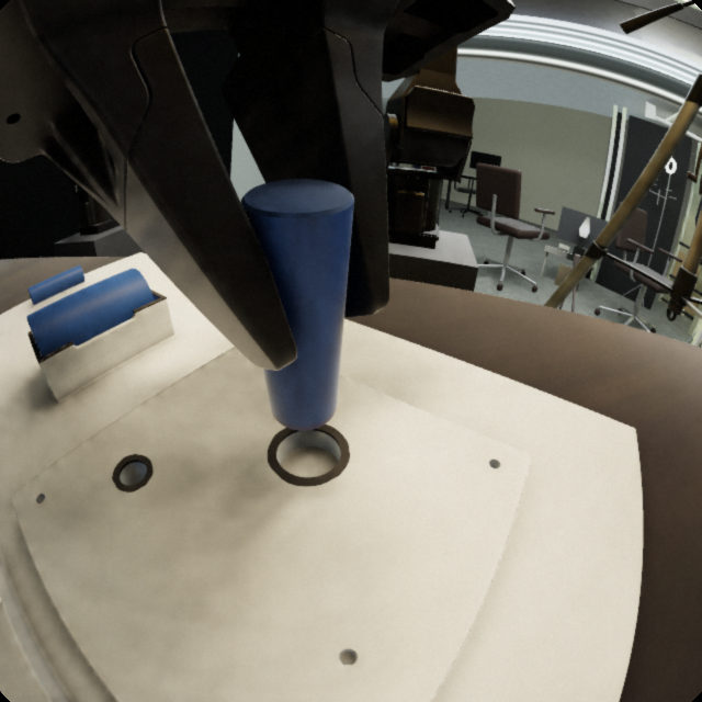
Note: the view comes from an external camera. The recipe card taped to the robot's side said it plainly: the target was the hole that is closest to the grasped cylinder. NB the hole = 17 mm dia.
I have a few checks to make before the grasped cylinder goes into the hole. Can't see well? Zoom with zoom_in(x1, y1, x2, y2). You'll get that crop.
zoom_in(80, 90, 500, 510)
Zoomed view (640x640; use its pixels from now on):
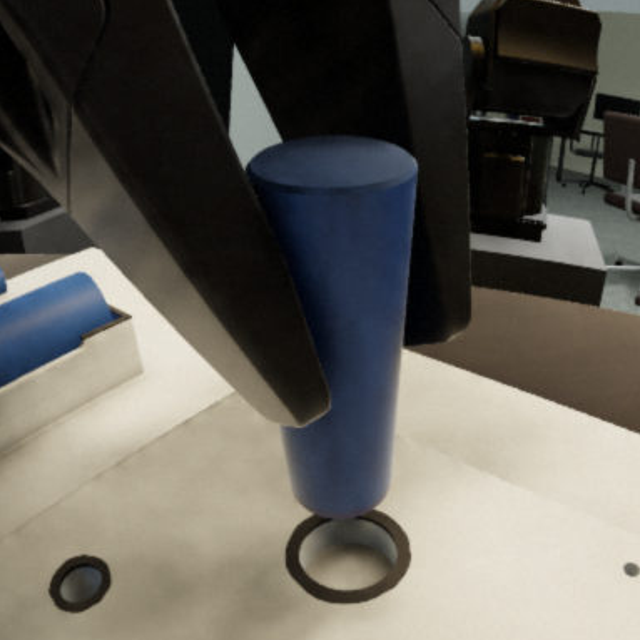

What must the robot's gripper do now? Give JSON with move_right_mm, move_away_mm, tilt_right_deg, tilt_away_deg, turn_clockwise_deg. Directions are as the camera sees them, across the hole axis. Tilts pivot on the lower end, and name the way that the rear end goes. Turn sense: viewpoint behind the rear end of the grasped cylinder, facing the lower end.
{"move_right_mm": 0.5, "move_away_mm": -1.8, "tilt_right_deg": 0, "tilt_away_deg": 12, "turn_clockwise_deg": 0}
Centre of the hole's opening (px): (347, 550)
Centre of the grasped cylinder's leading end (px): (340, 476)
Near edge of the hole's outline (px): (351, 590)
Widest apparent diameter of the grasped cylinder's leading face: 103 px
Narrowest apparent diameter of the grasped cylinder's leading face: 84 px
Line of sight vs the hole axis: 40°
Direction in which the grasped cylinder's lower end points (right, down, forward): [-0.08, 0.70, 0.71]
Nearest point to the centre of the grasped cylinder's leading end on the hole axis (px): (343, 484)
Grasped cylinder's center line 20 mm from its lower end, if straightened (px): (334, 363)
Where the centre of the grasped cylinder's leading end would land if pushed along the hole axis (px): (344, 542)
